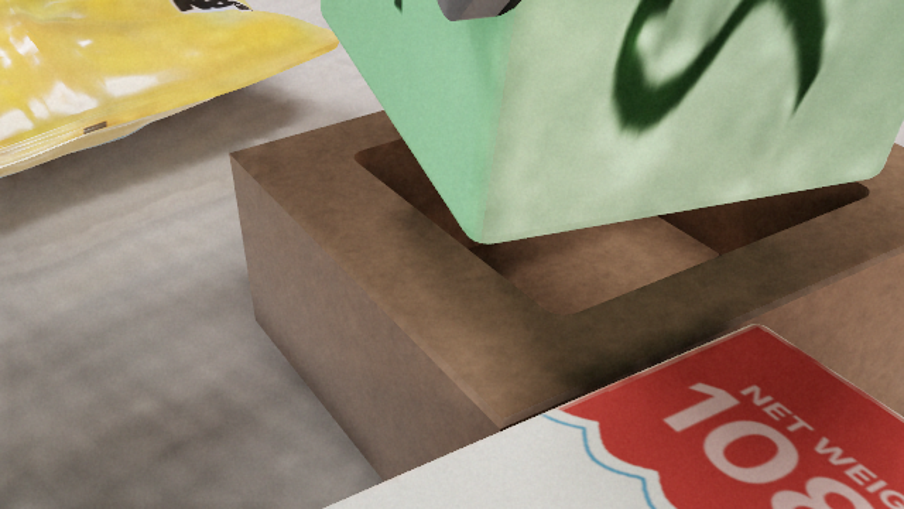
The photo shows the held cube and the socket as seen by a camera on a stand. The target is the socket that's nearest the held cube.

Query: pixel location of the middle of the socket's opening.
x=600, y=172
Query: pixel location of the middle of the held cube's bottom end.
x=583, y=93
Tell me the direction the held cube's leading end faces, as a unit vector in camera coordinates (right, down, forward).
[-0.10, 0.77, 0.63]
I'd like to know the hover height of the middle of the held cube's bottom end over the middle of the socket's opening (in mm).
24.8 mm
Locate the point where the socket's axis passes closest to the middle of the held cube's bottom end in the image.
x=605, y=51
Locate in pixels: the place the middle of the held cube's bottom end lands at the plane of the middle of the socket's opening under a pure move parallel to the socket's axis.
x=579, y=221
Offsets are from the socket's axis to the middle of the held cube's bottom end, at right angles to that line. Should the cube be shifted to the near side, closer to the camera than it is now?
No
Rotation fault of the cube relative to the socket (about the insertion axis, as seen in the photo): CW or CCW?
CW
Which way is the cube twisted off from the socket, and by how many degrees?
Clockwise, 9°
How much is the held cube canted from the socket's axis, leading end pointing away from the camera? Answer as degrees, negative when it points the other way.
+6
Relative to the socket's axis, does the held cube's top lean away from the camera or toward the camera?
toward
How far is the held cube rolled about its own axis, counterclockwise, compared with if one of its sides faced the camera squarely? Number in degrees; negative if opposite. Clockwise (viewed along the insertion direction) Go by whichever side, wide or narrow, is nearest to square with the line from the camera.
+33
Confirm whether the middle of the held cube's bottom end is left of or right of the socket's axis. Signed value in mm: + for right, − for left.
-3.5
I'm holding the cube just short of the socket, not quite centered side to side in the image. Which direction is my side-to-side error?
Leftward.
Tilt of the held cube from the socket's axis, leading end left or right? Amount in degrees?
left, 9 degrees
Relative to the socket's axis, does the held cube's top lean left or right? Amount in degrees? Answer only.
right, 9 degrees
